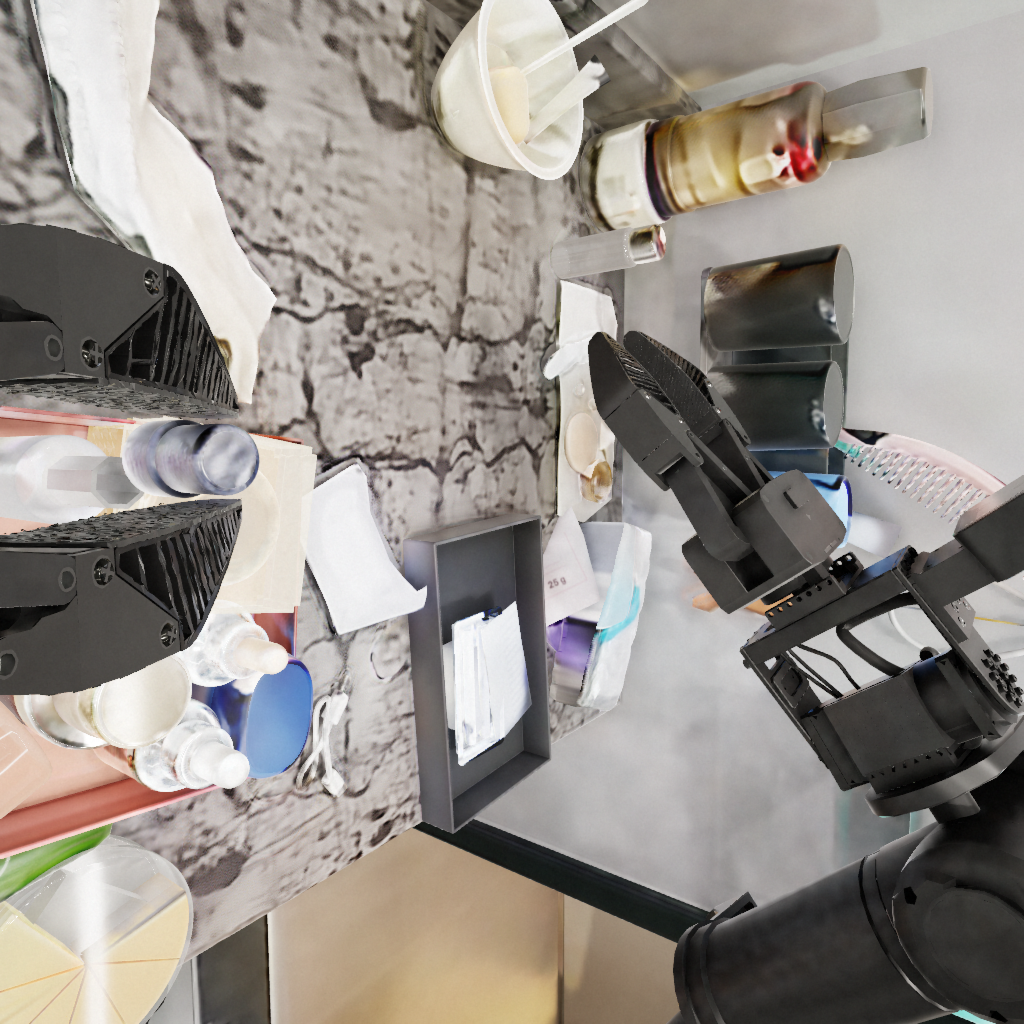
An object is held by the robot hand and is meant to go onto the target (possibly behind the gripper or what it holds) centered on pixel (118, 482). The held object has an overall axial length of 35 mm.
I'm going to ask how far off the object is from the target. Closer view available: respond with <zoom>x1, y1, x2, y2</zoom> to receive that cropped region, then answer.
<zoom>50, 380, 250, 580</zoom>
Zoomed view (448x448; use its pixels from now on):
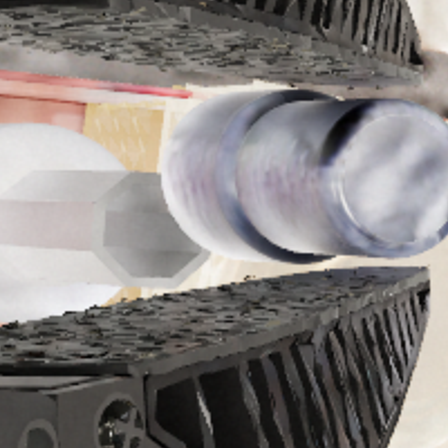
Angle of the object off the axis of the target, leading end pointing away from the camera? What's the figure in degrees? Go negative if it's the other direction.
1.2
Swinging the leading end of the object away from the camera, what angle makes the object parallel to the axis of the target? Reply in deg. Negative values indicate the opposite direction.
-1.2
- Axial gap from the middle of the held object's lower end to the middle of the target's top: 22 mm
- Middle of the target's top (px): (154, 230)
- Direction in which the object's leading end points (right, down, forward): [-0.79, -0.05, 0.61]
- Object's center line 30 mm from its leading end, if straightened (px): (384, 176)
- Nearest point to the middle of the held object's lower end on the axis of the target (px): (237, 234)
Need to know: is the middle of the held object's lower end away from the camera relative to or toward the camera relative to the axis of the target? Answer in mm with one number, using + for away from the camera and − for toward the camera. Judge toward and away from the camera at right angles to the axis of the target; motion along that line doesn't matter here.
1
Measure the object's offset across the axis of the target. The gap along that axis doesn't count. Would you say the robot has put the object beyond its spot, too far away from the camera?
Yes
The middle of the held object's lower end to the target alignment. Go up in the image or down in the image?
Down
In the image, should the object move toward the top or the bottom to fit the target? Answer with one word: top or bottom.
bottom
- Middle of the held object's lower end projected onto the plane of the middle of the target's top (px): (166, 175)
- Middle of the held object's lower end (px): (249, 176)
